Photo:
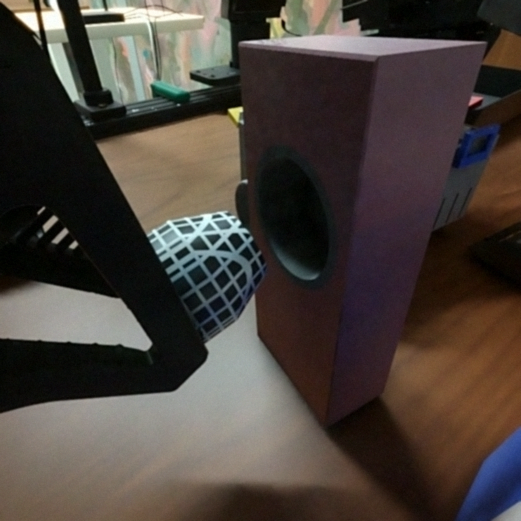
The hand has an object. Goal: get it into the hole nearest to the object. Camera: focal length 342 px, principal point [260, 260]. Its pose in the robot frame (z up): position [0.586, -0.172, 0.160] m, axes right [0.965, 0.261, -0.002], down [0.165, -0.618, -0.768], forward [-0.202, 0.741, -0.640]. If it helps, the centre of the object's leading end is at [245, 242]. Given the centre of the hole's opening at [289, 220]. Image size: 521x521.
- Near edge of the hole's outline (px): [323, 208]
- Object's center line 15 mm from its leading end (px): [208, 267]
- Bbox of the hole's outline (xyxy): [258, 156, 329, 279]
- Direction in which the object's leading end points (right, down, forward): [0.80, -0.56, 0.22]
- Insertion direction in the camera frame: [0.87, -0.32, 0.37]
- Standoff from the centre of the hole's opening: 18 mm
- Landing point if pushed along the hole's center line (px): [291, 227]
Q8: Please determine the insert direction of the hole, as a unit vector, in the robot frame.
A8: [0.71, 0.70, 0.00]
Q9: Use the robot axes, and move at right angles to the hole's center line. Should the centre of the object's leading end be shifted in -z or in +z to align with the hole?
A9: +z
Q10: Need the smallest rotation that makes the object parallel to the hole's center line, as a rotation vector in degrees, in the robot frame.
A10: [-12, 12, -4]
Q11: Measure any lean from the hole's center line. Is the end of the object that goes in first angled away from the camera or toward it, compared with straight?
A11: toward
